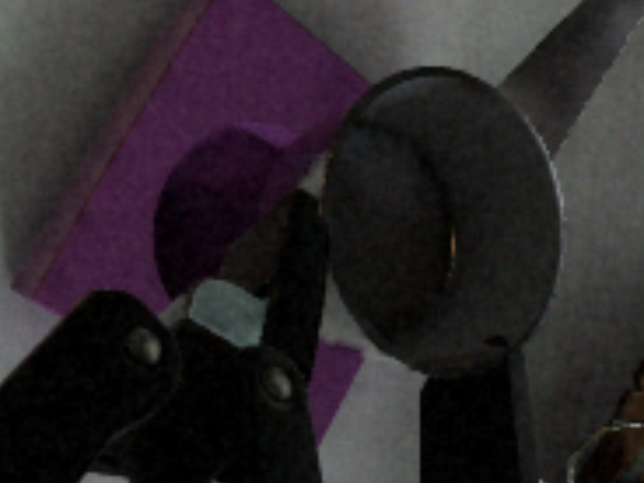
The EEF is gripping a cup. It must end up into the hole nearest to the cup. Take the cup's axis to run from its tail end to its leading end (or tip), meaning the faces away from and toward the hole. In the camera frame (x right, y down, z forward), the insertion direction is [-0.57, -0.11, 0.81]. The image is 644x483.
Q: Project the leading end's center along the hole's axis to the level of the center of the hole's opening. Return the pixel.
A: (271, 226)
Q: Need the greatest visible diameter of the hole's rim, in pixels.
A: 220 px
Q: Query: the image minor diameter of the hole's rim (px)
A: 193 px
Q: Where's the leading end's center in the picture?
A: (360, 235)
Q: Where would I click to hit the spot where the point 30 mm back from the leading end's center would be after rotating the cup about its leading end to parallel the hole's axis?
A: (458, 246)
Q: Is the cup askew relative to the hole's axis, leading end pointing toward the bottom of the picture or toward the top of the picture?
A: down
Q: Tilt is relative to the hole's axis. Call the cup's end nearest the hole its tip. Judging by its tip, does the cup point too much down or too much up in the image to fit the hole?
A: down
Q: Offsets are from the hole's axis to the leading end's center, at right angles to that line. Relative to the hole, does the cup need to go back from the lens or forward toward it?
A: Forward toward the lens, 4 mm.
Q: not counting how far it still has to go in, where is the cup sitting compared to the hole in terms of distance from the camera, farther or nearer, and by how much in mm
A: farther, 4 mm
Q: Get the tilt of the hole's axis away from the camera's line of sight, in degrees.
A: 28°
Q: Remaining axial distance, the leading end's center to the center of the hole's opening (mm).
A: 37 mm
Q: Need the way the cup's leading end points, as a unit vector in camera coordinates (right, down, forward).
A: [-0.55, 0.04, 0.84]
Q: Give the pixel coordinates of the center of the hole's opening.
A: (255, 233)
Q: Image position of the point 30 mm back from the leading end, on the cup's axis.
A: (454, 220)
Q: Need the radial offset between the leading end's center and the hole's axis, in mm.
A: 5 mm
